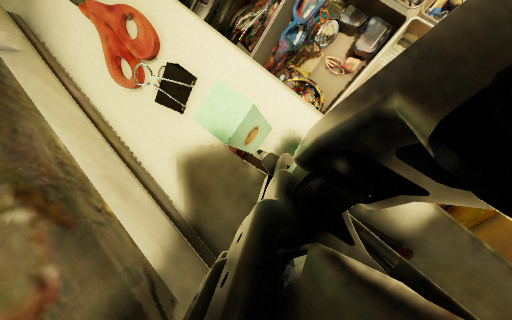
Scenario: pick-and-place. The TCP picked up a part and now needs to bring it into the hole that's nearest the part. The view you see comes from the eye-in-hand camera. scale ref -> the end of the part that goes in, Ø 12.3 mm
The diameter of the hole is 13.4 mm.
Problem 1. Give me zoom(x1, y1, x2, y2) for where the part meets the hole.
zoom(190, 110, 290, 210)
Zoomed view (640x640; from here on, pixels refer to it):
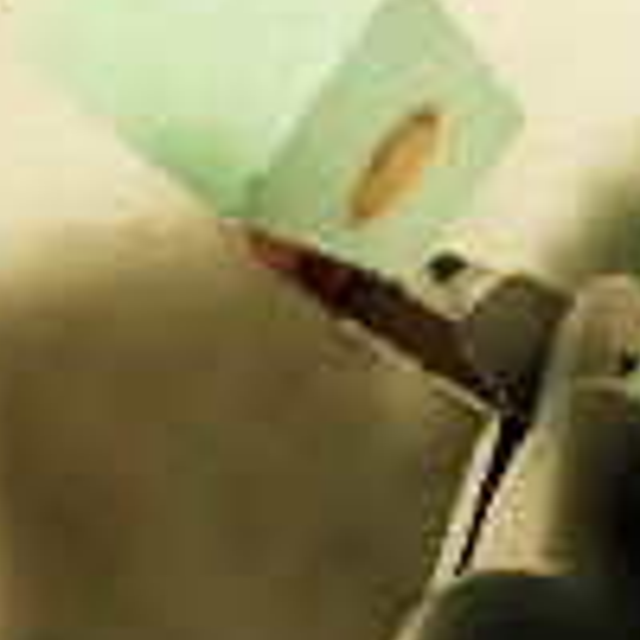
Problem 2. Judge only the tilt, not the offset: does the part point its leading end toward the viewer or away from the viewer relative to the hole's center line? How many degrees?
Away, 10.0 degrees
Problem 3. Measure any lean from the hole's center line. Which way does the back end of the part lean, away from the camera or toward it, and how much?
Toward the camera, 10.0 degrees.
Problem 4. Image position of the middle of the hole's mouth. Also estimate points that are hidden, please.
(395, 165)
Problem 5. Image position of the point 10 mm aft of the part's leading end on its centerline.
(508, 322)
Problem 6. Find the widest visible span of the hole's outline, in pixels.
129 px
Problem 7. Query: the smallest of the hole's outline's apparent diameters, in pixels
43 px
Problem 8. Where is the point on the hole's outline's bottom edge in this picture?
(358, 218)
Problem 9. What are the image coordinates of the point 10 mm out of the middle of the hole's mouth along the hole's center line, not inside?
(471, 218)
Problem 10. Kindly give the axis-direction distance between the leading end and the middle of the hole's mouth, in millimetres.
10.9 mm
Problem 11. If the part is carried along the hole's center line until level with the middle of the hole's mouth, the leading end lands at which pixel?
(352, 199)
